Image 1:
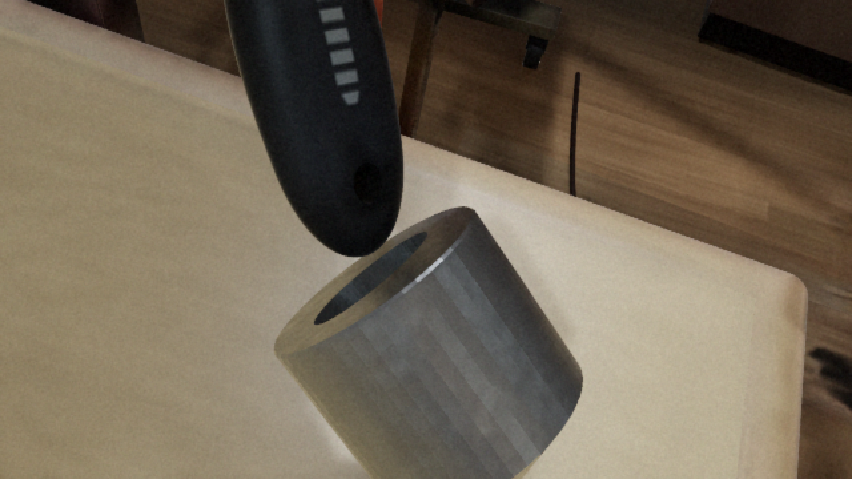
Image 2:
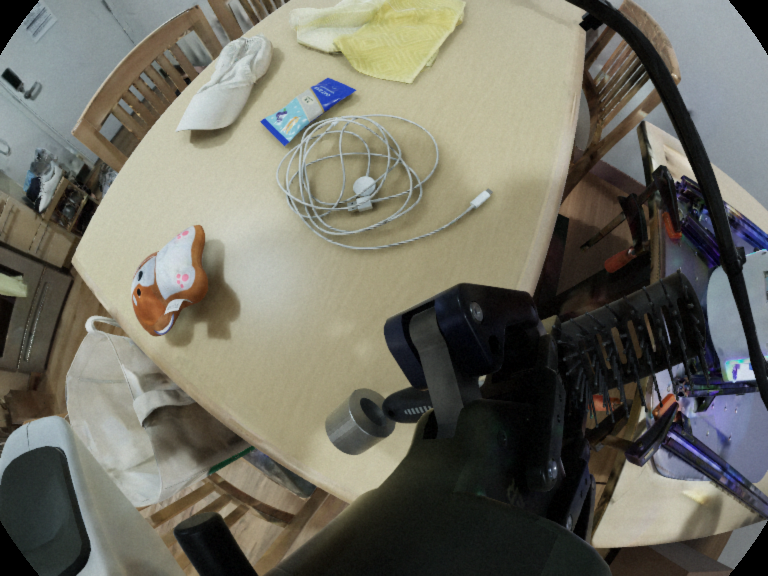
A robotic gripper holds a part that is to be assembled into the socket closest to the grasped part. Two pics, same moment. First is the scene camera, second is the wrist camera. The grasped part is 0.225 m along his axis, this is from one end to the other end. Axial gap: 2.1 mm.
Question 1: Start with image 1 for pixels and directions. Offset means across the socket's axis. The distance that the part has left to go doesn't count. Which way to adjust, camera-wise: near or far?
Near.
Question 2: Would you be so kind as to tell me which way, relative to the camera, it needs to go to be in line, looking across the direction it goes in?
Toward the camera
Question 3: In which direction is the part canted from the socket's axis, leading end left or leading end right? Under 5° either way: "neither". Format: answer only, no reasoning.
Left
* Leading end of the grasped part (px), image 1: (366, 255)
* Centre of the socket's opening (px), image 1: (372, 276)
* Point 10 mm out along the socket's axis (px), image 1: (340, 233)
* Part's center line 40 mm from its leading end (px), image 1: (313, 53)
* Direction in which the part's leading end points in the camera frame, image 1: [0.24, 0.96, 0.17]
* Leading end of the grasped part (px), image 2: (384, 411)
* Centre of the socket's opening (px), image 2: (373, 412)
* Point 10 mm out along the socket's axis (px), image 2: (380, 406)
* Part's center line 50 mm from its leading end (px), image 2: (433, 401)
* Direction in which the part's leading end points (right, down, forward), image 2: [-0.69, 0.39, 0.60]
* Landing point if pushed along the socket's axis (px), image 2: (382, 412)
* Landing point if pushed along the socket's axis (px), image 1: (372, 264)
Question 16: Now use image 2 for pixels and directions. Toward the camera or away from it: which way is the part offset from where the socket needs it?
Away
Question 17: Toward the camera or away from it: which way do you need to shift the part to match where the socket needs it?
Toward
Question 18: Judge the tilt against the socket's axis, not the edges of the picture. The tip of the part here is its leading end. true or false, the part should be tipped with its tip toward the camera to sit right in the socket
true
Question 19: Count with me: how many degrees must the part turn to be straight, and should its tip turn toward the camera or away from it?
8 degrees, toward the camera.
